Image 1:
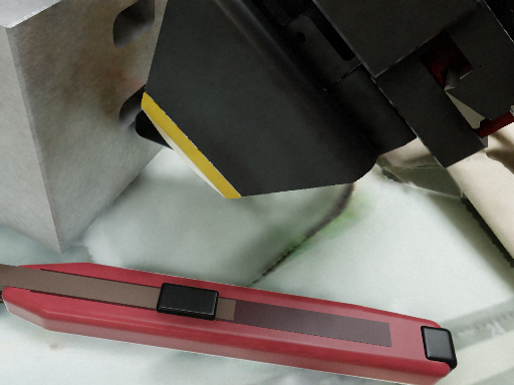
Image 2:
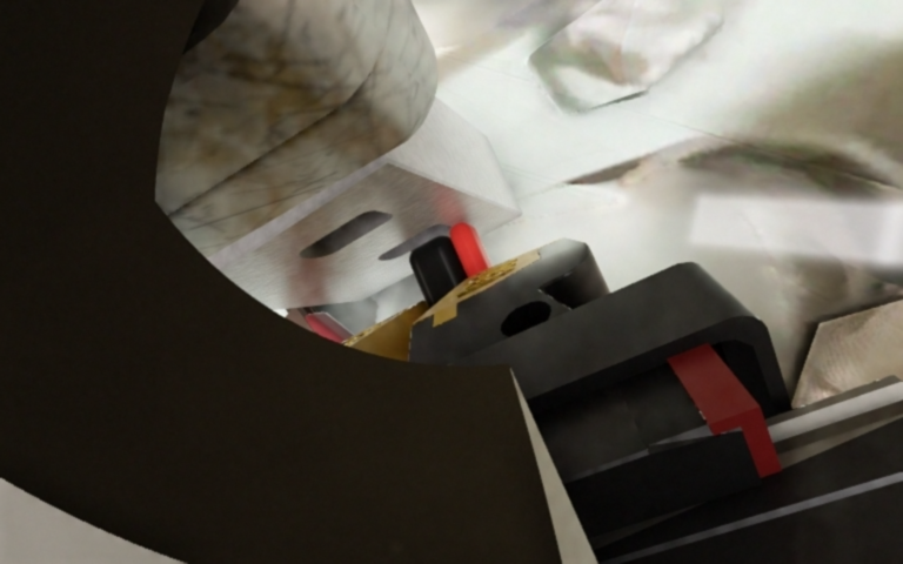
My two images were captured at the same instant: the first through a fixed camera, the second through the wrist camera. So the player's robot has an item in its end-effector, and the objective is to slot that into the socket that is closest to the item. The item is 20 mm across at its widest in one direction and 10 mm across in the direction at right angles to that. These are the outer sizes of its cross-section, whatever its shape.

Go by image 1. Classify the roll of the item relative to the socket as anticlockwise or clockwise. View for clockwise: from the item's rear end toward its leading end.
clockwise
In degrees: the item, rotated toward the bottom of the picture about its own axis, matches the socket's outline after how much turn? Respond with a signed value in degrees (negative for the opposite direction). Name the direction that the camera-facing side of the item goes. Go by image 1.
4
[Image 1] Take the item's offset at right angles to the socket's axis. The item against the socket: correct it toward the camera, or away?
toward the camera
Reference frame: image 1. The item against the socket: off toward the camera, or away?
away
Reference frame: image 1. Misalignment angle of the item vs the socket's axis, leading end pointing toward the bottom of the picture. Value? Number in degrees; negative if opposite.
1
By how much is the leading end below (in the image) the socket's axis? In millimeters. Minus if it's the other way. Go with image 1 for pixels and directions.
0.9
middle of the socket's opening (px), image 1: x=137, y=104
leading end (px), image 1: x=146, y=111
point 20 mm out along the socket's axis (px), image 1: x=190, y=126
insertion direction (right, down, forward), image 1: [-0.90, -0.40, 0.17]
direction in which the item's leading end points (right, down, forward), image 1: [-0.91, -0.39, 0.17]
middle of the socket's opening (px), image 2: x=413, y=243
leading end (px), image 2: x=438, y=236
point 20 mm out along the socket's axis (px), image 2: x=442, y=312
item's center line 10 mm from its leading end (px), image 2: x=453, y=269
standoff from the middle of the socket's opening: 0.1 mm
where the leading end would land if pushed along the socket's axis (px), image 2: x=438, y=236
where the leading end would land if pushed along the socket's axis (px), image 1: x=146, y=110
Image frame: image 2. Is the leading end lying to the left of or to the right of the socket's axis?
right
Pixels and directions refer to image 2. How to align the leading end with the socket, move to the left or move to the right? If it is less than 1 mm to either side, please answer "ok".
left
